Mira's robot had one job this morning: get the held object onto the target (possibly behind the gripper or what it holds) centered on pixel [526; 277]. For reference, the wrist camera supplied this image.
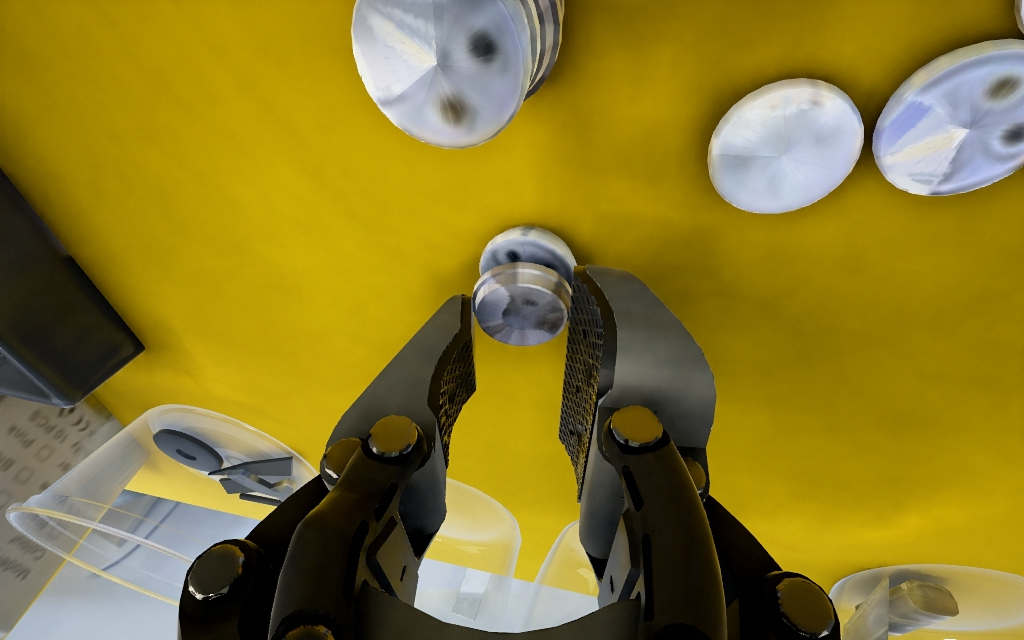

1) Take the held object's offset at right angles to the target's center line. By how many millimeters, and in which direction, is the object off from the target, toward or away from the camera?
4 mm away from the camera
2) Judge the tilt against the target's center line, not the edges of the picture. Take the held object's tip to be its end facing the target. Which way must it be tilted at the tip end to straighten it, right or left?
right
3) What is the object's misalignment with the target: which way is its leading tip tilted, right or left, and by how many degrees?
Left, 11 degrees
